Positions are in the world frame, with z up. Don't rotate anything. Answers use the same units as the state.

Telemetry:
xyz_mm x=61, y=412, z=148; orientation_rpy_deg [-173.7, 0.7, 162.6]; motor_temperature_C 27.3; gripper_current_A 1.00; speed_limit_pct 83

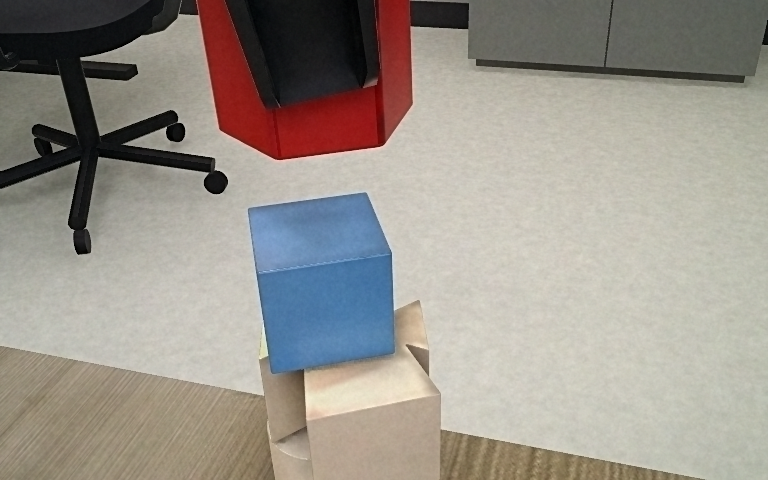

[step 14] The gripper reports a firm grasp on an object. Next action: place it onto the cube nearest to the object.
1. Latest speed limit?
83%
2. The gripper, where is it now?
x=61, y=412, z=148
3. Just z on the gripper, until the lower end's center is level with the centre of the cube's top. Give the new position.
x=61, y=412, z=123
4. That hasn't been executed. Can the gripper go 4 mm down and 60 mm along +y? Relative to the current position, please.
x=0, y=60, z=-4
